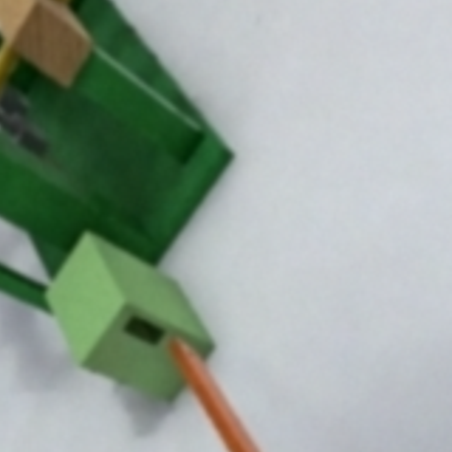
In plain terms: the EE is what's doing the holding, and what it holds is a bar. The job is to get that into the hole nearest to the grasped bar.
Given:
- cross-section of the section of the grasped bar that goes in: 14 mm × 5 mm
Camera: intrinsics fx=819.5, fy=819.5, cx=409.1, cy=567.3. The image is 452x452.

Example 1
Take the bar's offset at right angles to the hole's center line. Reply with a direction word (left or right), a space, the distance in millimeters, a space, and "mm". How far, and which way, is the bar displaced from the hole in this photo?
right 10.2 mm

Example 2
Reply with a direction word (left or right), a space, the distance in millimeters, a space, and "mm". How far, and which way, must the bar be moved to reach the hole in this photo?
left 10.2 mm

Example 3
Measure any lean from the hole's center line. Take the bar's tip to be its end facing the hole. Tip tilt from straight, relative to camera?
13.5° away from the camera.

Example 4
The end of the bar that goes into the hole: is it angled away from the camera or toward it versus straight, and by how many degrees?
Away from the camera, 13.5°

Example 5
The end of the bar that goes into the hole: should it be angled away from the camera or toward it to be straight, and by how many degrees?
Toward the camera, 13.5°
